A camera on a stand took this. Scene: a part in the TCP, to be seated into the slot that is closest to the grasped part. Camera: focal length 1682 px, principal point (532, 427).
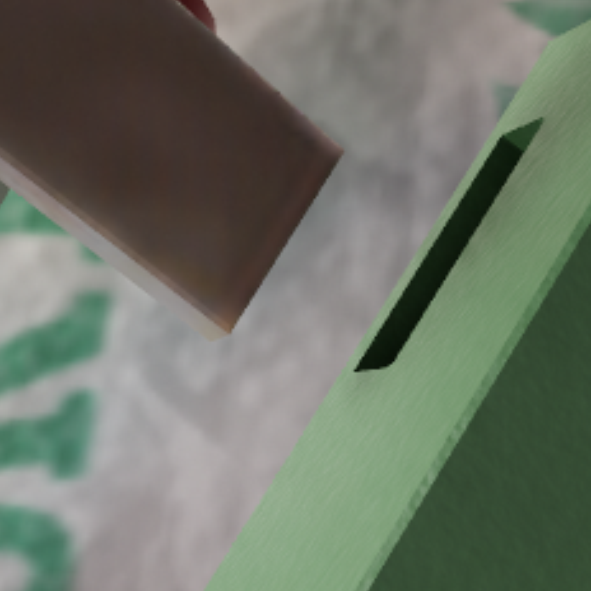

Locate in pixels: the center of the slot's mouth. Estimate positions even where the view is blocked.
(449, 245)

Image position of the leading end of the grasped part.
(282, 246)

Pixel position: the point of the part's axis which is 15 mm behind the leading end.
(146, 135)

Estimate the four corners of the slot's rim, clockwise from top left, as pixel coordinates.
(501, 135), (548, 114), (390, 367), (352, 372)

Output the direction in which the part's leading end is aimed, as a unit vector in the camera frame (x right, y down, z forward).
[0.70, 0.58, 0.41]

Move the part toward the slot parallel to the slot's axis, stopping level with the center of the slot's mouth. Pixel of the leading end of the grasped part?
(388, 321)

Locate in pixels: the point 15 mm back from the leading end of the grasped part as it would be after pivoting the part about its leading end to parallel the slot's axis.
(137, 143)

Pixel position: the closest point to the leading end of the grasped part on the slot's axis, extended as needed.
(342, 166)

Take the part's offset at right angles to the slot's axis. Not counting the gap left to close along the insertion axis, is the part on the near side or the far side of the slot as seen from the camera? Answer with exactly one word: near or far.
far

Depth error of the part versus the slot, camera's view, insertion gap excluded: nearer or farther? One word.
farther

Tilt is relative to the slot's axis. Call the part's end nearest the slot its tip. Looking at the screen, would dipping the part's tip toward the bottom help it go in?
No

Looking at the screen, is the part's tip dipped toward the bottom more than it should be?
Yes

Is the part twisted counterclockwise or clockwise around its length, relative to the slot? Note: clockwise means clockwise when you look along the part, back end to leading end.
Counterclockwise

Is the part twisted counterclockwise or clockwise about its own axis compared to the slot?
Counterclockwise

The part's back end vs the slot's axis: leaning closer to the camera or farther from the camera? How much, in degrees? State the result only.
5° closer
